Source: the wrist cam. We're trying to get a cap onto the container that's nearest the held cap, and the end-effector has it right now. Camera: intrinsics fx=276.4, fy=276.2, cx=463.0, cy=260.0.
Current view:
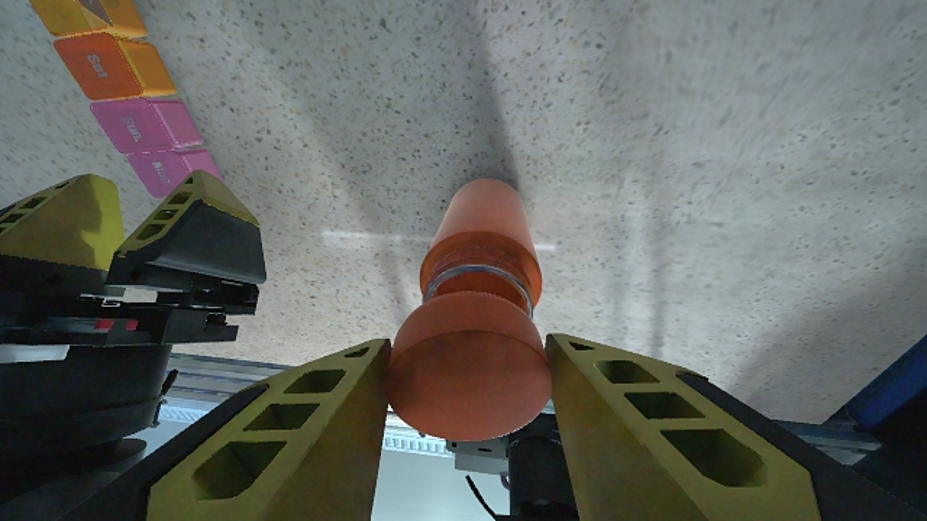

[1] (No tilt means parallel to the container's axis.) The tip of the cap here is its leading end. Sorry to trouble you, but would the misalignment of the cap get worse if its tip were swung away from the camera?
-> Yes
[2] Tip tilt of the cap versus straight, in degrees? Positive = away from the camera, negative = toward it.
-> +2.2°
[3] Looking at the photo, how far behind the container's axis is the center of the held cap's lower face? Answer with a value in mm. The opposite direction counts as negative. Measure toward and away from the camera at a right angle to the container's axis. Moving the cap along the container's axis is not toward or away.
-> 8.5
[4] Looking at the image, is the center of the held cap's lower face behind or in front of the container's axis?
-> behind
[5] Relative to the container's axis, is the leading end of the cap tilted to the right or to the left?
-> left
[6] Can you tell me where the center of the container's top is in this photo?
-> (476, 314)
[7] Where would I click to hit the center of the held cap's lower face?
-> (467, 348)
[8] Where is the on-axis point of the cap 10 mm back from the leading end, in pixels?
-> (468, 371)
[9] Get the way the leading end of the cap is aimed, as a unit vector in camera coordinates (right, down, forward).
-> [-0.02, -0.47, 0.88]
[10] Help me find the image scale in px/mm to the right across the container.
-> 2.7
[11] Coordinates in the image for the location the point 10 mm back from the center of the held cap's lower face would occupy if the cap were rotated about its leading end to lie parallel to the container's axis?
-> (464, 372)
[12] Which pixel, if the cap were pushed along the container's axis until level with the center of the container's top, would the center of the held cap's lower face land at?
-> (469, 330)
